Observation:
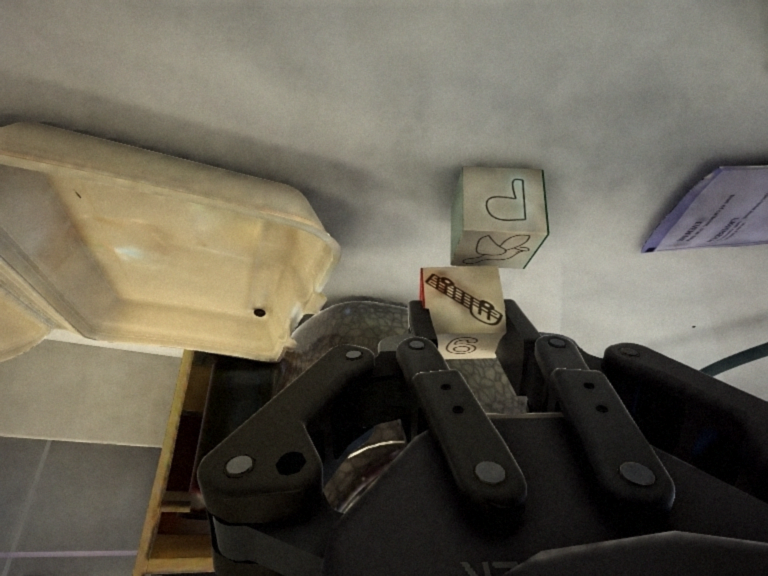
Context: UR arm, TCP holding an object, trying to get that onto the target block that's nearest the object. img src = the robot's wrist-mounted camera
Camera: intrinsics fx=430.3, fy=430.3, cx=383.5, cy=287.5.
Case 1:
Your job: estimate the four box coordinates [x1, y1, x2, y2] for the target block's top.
[449, 229, 550, 269]
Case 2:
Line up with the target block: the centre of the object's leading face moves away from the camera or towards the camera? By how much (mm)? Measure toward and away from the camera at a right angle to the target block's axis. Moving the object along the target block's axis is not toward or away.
towards, 15.5 mm
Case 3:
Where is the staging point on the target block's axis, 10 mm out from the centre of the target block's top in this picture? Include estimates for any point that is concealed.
[497, 274]
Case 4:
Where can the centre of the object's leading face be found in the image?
[455, 283]
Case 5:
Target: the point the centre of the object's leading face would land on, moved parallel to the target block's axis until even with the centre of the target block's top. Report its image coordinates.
[455, 270]
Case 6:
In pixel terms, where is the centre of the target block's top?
[495, 251]
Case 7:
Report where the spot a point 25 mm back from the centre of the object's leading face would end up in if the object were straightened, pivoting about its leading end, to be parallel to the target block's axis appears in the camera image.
[456, 339]
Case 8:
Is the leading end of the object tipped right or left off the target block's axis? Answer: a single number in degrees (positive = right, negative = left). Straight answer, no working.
-4
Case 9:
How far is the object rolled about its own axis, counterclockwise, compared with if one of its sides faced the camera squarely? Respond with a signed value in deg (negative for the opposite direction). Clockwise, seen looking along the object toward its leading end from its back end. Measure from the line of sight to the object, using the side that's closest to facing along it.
-7
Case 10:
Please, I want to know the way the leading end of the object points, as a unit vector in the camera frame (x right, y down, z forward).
[0.00, -0.88, 0.47]
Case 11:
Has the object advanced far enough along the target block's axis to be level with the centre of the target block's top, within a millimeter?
no
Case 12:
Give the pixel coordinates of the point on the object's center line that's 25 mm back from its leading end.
[460, 338]
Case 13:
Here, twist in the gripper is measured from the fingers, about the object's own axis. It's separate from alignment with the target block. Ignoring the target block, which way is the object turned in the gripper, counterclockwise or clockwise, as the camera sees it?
It's turned counterclockwise in the gripper.
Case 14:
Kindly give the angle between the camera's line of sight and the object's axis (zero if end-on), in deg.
62°
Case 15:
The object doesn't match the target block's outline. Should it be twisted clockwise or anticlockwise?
clockwise
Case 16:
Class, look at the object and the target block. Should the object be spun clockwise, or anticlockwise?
clockwise
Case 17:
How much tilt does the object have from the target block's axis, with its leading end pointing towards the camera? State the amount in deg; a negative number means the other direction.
-4
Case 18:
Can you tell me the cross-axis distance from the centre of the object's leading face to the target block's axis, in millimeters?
22.6 mm
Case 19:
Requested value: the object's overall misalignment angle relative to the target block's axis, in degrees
6°
